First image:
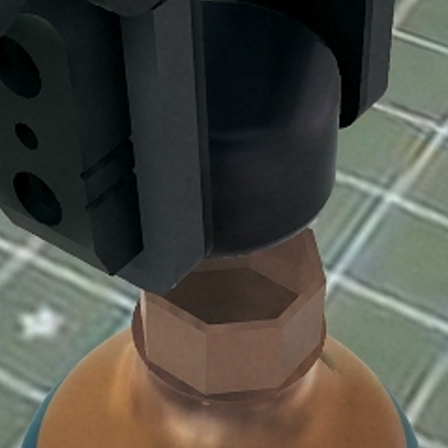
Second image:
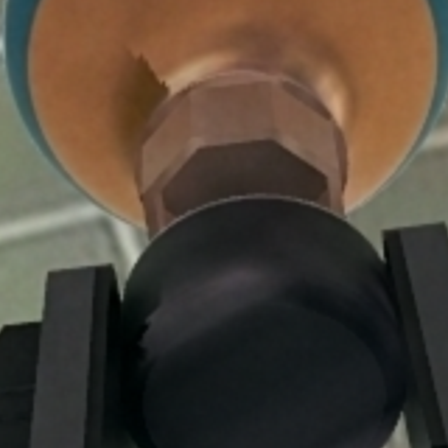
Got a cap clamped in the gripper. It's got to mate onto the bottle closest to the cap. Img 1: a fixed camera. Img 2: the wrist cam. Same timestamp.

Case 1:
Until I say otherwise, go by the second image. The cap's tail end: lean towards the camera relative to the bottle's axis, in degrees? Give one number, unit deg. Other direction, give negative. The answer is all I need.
-4.1
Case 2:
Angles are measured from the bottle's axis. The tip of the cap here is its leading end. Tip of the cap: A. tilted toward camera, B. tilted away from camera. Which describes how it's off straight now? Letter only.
A
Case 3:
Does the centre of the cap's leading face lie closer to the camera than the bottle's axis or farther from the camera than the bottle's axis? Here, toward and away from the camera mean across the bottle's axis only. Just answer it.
Farther
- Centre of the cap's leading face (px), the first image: (212, 182)
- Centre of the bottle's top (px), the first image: (231, 263)
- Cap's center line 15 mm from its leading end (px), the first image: (208, 81)
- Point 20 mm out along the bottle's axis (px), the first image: (236, 144)
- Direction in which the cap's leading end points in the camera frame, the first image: [-0.02, 0.74, 0.67]
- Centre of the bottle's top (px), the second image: (246, 218)
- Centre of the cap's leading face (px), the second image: (257, 299)
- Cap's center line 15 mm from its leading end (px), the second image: (263, 387)
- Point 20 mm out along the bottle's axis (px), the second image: (254, 314)
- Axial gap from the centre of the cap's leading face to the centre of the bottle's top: 12.4 mm
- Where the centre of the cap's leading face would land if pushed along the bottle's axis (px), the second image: (252, 240)
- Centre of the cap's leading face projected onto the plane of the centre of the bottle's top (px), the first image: (210, 254)
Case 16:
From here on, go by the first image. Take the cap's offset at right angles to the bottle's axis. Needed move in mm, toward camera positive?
1.5 mm
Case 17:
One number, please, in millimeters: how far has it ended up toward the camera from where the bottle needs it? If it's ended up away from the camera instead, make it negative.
-1.5 mm
